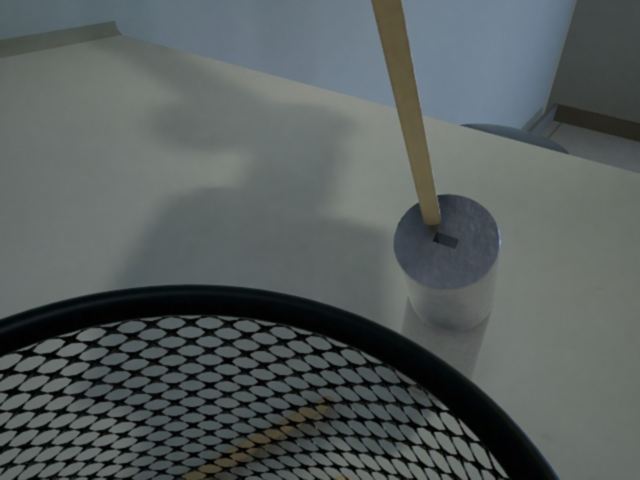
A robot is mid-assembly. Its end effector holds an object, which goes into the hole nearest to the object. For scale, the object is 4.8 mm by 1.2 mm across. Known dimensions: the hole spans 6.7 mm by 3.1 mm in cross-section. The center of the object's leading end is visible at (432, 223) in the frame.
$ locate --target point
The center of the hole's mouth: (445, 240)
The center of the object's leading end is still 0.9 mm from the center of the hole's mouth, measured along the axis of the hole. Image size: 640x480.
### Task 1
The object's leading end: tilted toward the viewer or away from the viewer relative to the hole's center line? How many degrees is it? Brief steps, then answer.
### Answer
Leading end at (432, 223)
50 mm back along its center line: (411, 117)
If it were straight, that would be at (417, 124)
The difference has a component of 7.5 px away from the viewer
At about 4.01 px/mm, that's 7.5 / 4.01 = 1.9 mm
Its back end leans asin(1.9 / 50) = 2° that way, so its leading end points toward the viewer
Answer: toward, 2 degrees
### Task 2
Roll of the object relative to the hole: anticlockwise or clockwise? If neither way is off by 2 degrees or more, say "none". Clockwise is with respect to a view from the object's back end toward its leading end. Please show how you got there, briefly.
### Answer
Across its leading end, its midline runs from (424, 223) to (441, 222)
Matched to the hole, that would run from (425, 220) to (440, 225)
So it's rolled about 25° anticlockwise
Answer: anticlockwise
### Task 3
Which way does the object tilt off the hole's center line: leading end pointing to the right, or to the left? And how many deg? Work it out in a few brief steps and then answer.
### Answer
Leading end at (432, 223)
50 mm back along its center line: (411, 117)
If it were straight, that would be at (417, 124)
The difference has a component of 5.1 px to the left
At about 4.85 px/mm, that's 5.1 / 4.85 = 1.1 mm
Its back end leans asin(1.1 / 50) = 1° that way, so its leading end points to the right
Answer: right, 1 degree
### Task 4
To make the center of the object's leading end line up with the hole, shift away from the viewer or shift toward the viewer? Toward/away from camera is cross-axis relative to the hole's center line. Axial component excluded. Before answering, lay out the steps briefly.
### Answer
Leading end at (432, 223), hole at (445, 240)
Gap along the axis ≈ 0.9 mm
Pushed straight in, it lands at (433, 224)
Its miss has a component of 17.4 px away from the viewer
Scale that way ≈ 3.26 px/mm
Offset = 17.4 / 3.26 = 5.3 mm
Answer: toward
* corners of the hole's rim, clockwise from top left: (436, 231), (459, 239), (455, 249), (432, 241)
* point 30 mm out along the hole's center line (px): (439, 190)
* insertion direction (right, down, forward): [0.23, 0.39, 0.89]
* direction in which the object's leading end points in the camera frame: [0.25, 0.42, 0.87]
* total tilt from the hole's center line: 2 degrees
